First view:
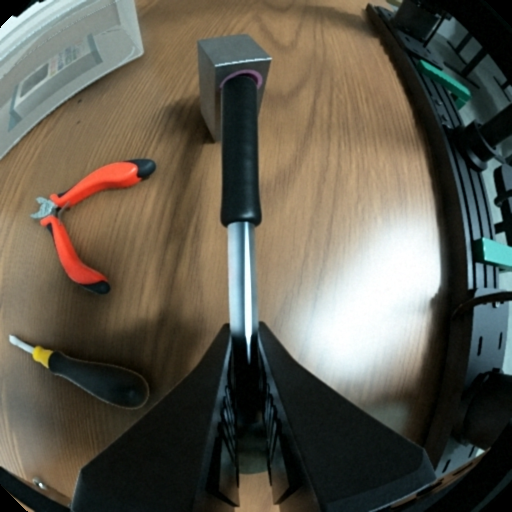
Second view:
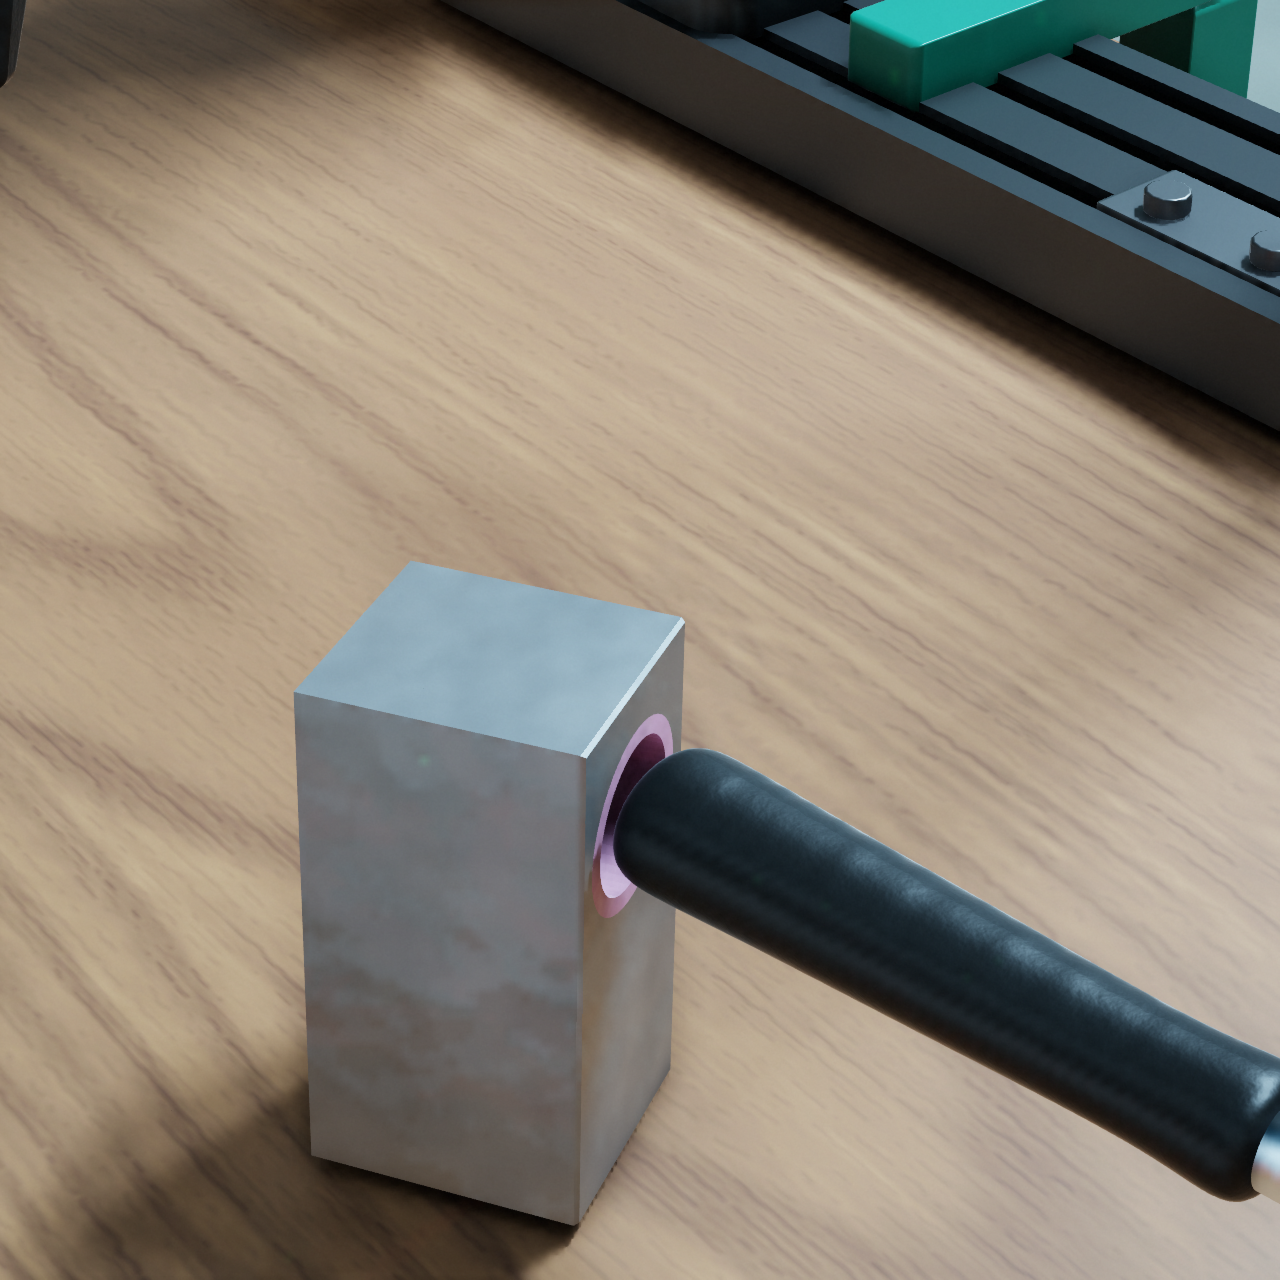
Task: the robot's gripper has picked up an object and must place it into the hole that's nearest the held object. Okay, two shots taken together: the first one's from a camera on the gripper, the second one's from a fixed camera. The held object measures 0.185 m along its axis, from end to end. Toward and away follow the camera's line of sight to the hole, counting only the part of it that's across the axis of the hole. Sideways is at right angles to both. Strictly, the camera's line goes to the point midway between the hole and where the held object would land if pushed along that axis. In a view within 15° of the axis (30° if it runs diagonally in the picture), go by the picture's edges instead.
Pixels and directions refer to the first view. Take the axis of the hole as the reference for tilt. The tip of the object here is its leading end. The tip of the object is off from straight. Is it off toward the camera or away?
away
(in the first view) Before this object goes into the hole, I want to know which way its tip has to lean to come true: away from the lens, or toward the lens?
Toward the lens
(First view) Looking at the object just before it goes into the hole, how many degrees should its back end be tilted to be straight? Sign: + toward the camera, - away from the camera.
-10°
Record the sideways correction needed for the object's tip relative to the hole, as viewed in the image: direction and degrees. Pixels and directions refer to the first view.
Left, 19°
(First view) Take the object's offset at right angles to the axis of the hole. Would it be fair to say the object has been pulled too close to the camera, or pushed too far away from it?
pulled
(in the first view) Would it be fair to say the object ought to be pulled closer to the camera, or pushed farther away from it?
pushed
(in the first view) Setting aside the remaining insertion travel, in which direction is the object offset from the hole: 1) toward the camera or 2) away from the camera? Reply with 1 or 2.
1
